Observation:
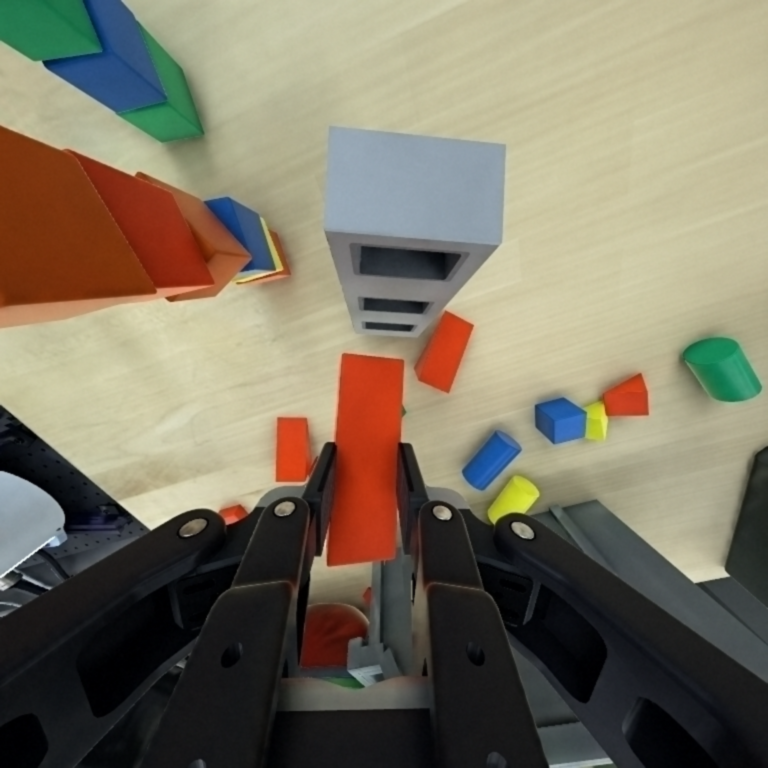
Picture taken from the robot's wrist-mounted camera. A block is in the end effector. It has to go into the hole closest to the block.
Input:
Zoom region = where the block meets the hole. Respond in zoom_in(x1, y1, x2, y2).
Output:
zoom_in(180, 190, 590, 600)
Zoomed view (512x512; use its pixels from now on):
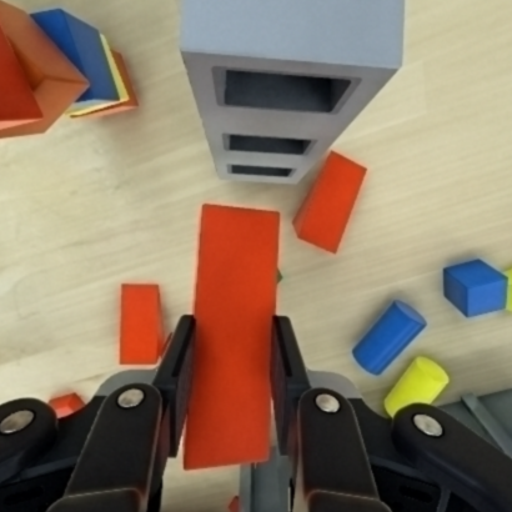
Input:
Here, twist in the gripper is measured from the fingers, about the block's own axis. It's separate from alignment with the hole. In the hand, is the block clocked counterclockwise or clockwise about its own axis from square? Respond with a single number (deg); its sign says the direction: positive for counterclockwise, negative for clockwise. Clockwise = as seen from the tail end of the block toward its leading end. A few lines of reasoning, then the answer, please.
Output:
Across its leading end, its midline runs from (200, 206) to (274, 214)
Square in the fingers, that would run from (201, 208) to (276, 213)
So it's rolled about 12° clockwise
Answer: -12
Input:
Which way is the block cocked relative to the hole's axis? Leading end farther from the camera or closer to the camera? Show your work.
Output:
If it were straight, the block would be seen about 83° from end-on
It's seen about 78° from end-on
Its tail end leans 83 - 78 = 5° closer to the camera, so its leading end points farther from the camera
Answer: Farther
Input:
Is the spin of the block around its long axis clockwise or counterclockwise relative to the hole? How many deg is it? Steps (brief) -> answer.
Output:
Across its leading end, its midline runs from (200, 206) to (274, 214)
Matched to the hole, that would run from (201, 208) to (276, 213)
So it's rolled about 12° clockwise
Answer: Clockwise, 12°
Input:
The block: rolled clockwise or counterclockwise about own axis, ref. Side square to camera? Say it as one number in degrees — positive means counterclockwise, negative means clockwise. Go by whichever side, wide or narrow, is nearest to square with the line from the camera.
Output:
-11
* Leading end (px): (239, 210)
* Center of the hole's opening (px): (268, 145)
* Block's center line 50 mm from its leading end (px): (231, 343)
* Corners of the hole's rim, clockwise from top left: (227, 134), (312, 140), (302, 154), (229, 149)
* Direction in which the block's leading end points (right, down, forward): [0.05, -0.99, 0.10]
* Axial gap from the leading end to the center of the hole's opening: 27.2 mm
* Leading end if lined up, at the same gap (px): (264, 213)
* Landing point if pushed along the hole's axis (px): (242, 141)
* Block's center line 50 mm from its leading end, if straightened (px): (232, 340)
